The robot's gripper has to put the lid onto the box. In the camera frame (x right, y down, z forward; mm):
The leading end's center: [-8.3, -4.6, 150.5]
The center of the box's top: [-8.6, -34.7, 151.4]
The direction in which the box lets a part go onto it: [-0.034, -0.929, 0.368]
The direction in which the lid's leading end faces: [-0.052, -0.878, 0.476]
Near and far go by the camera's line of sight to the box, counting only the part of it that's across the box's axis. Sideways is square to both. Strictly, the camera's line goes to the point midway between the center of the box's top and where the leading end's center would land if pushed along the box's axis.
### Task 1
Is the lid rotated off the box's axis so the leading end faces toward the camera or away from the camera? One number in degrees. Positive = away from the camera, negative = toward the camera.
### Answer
+7
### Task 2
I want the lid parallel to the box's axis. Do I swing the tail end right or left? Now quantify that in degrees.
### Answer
1° left
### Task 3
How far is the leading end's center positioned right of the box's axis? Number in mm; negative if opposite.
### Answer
-0.3
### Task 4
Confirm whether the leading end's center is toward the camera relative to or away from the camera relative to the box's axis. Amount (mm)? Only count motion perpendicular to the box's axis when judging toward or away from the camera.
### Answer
10.3 mm away
